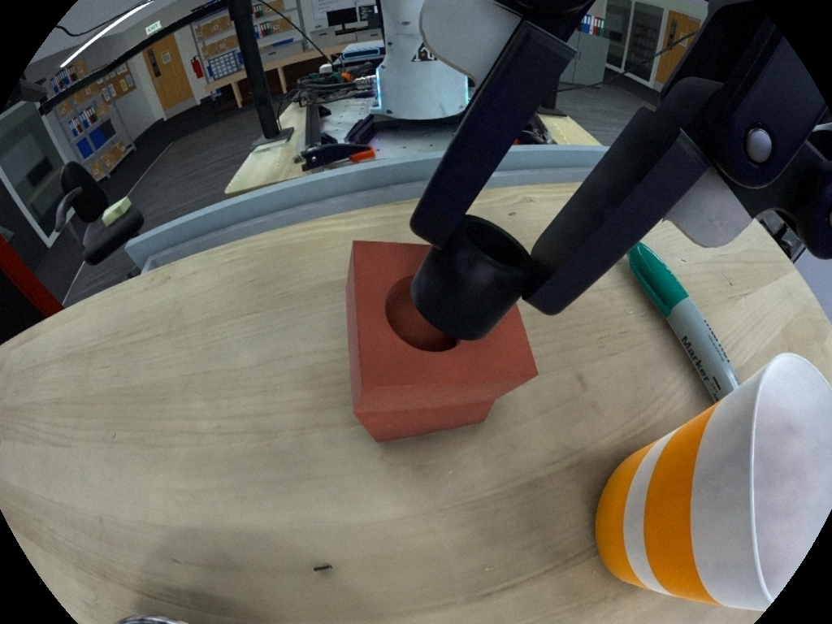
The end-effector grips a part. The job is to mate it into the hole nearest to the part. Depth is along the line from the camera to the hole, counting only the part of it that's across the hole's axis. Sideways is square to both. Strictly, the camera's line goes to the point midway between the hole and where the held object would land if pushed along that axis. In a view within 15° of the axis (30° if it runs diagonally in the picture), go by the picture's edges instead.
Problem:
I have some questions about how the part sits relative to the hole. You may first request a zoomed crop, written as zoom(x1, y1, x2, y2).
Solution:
zoom(310, 180, 560, 430)
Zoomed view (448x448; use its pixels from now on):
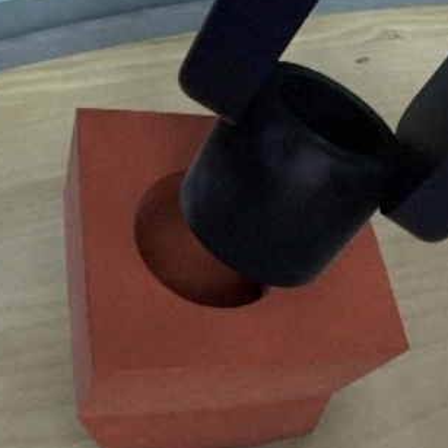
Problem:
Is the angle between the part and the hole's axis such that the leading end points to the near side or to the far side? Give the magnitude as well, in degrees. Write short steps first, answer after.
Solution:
Leading end at (257,220)
10 mm back along its center line: (299,160)
If it were straight, that would be at (290,172)
The difference has a component of 17.1 px to the far side
At about 6.4 px/mm, that's 17.1 / 6.4 = 2.7 mm
Its back end leans asin(2.7 / 10) = 16° that way, so its leading end points to the near side
So: near side, 16°
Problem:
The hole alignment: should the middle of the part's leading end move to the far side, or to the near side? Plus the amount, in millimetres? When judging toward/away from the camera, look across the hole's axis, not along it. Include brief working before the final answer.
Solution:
Leading end at (257,220), hole at (214,233)
Gap along the axis ≈ 13.8 mm
Pushed straight in, it lands at (222,271)
Its miss has a component of 26.8 px to the near side
Scale that way ≈ 5.8 px/mm
Offset = 26.8 / 5.8 = 4.6 mm
So: far side, 4.6 mm
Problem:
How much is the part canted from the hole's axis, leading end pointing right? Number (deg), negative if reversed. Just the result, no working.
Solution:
-1
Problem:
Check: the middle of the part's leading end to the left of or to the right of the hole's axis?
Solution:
right
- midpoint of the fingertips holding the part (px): (331,113)
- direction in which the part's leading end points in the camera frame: [-0.40, 0.65, 0.65]
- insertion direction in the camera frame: [-0.26, 0.49, 0.83]
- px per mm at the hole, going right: 6.9
